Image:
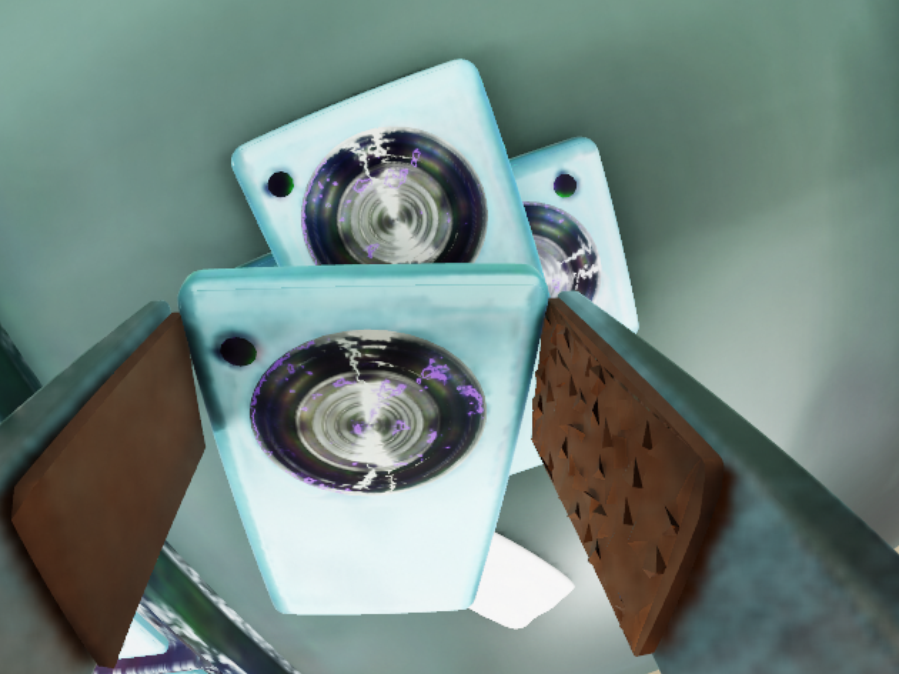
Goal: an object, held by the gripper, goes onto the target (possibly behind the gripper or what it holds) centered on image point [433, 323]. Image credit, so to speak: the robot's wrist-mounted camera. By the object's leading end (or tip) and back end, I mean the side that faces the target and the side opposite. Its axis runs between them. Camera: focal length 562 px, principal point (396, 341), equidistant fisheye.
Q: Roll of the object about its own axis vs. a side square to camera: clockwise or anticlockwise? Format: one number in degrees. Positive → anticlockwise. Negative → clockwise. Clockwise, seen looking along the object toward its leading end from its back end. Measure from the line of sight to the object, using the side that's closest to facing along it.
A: 0.8
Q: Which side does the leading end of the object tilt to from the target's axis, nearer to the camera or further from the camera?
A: Nearer
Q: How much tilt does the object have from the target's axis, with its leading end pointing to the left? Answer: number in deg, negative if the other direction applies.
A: 0.5
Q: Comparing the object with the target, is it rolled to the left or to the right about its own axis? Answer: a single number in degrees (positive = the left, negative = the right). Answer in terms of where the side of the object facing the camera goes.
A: -21.2
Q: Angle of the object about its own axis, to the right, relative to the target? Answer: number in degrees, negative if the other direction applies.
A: 21.2
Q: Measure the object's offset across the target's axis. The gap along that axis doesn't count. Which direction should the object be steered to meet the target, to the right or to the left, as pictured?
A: It should be steered to the right.
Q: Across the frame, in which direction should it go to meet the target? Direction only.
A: right
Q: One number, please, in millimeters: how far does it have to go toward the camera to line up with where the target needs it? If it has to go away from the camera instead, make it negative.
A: +23.5 mm
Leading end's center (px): (369, 484)
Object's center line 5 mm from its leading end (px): (369, 504)
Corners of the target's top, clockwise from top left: (228, 157), (471, 60), (586, 451), (403, 511)
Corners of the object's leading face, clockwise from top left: (180, 267), (544, 260), (471, 590), (276, 595)
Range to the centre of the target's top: 12.8 cm
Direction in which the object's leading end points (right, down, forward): [-0.05, -0.62, 0.79]
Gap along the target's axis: 0.0265 m
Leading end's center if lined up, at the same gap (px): (445, 383)
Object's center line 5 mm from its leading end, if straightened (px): (368, 500)
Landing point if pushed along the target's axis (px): (370, 414)
